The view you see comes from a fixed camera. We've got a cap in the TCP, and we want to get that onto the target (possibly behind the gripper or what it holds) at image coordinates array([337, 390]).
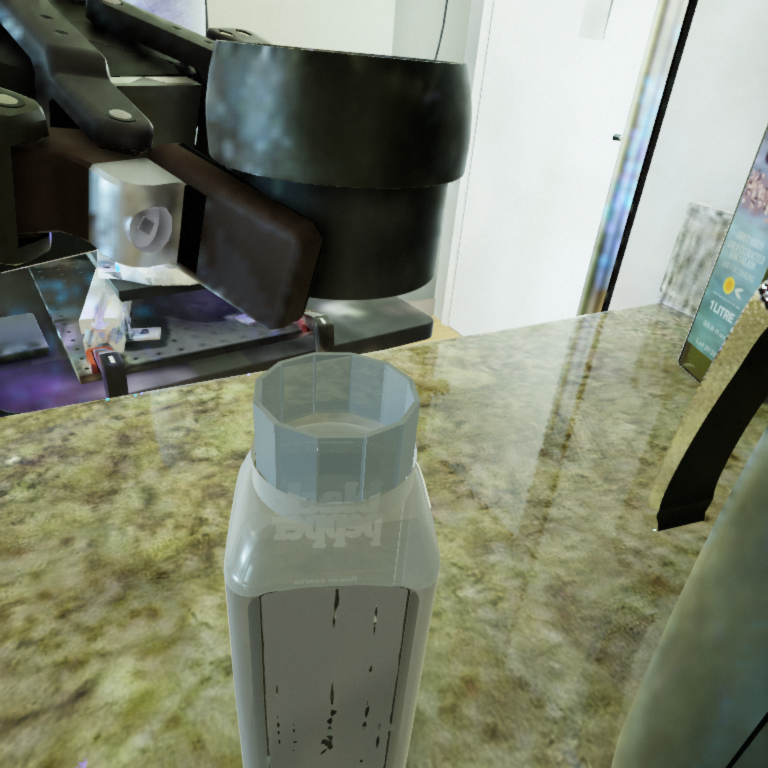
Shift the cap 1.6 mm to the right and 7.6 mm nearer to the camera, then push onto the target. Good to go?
Yes. It's already straight, so go ahead.
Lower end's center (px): [334, 262]
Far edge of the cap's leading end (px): [335, 233]
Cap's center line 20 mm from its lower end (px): [338, 171]
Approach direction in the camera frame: [-0.07, 0.86, 0.51]
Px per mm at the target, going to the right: 4.1
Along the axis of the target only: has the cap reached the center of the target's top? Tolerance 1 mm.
No
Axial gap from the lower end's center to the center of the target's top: 29.9 mm
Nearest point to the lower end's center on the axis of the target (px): [341, 274]
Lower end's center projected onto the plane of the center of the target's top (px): [331, 374]
